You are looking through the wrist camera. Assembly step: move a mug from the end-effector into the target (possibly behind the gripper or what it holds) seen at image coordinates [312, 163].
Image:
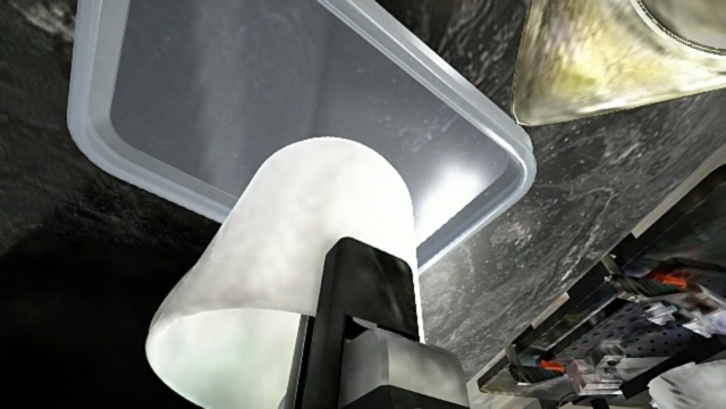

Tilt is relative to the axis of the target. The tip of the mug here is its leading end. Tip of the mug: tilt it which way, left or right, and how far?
4.2° to the left

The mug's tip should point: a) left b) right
a

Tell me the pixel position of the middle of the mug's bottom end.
[334, 198]

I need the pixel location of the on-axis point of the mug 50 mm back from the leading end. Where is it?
[316, 276]

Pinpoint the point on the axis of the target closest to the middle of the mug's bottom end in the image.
[309, 178]

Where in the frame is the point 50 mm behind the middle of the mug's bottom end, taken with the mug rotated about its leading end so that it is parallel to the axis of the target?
[325, 278]

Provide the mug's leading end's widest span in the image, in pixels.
137 px

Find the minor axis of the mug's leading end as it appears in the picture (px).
109 px

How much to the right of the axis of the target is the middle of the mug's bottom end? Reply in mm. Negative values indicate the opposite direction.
+14.2

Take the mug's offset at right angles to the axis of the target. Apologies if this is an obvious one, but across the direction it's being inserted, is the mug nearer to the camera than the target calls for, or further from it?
further

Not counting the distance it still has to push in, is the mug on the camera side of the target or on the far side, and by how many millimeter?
On the far side, 9.4 mm.

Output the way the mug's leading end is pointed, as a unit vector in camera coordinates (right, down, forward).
[0.07, -0.61, 0.79]

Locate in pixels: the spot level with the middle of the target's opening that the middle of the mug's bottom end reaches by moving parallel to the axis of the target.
[336, 182]

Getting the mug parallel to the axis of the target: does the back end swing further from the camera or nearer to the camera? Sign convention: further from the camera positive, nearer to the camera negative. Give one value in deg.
+0.7
